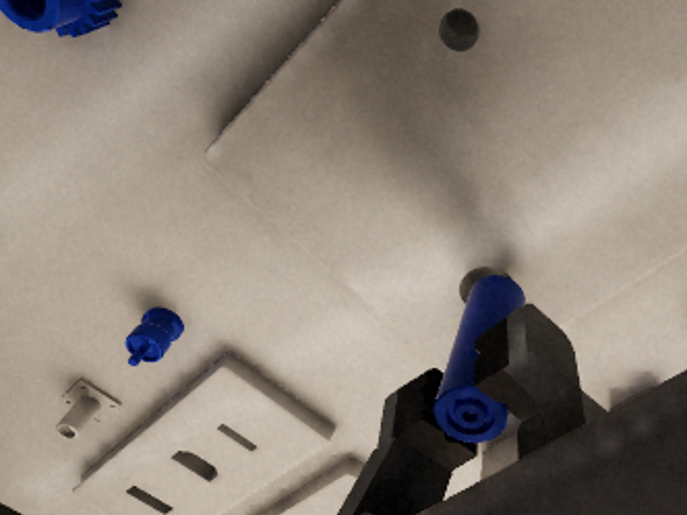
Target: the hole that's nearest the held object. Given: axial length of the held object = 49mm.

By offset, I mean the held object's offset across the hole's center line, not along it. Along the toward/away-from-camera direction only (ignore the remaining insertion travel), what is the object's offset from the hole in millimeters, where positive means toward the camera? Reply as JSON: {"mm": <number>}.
{"mm": 3.5}
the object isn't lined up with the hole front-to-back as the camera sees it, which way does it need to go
back, away from the camera
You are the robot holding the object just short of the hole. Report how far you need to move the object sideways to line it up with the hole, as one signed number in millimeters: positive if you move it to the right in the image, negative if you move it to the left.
-3.0 mm
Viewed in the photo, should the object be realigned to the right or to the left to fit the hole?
Left
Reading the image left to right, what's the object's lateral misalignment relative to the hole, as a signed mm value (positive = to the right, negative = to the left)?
+3.0 mm
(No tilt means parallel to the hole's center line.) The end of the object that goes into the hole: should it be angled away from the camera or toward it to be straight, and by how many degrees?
Toward the camera, 4°
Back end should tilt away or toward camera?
away
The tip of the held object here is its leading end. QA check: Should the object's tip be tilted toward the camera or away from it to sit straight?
The tip should be tilted 4° toward the camera.
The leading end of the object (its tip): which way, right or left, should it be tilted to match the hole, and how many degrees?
Left, 4°
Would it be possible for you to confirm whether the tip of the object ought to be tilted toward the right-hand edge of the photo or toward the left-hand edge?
It ought to be tilted toward the left-hand edge.
